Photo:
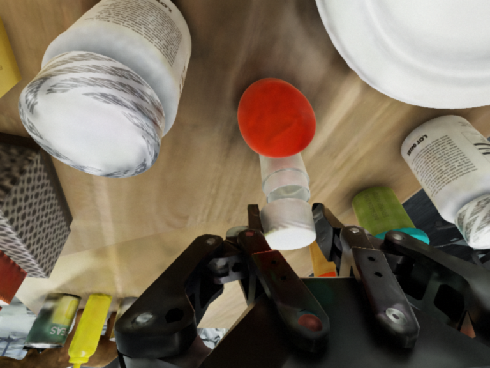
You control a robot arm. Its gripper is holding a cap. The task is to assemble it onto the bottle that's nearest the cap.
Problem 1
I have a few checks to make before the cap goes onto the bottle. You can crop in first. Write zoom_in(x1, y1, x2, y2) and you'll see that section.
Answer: zoom_in(250, 140, 350, 240)
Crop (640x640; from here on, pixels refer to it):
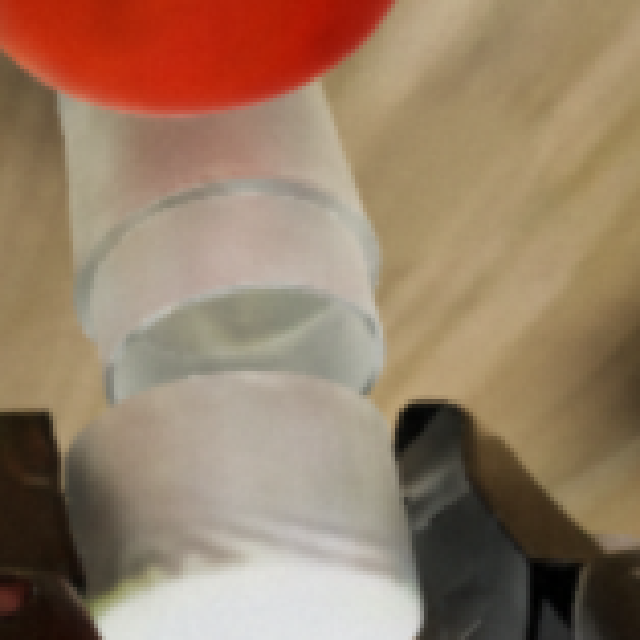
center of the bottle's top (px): [243, 376]
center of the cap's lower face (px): [225, 458]
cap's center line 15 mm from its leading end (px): [245, 595]
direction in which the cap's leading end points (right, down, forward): [-0.03, -0.81, 0.59]
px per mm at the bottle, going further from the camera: 5.7
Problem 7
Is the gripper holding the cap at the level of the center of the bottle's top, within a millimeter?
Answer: no
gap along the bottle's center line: 0.0097 m
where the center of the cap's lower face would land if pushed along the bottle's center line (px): [212, 382]
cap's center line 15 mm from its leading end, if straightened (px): [247, 589]
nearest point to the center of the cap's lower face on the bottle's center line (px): [257, 452]
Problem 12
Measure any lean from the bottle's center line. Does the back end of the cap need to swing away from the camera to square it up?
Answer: No
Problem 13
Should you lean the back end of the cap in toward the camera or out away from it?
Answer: toward
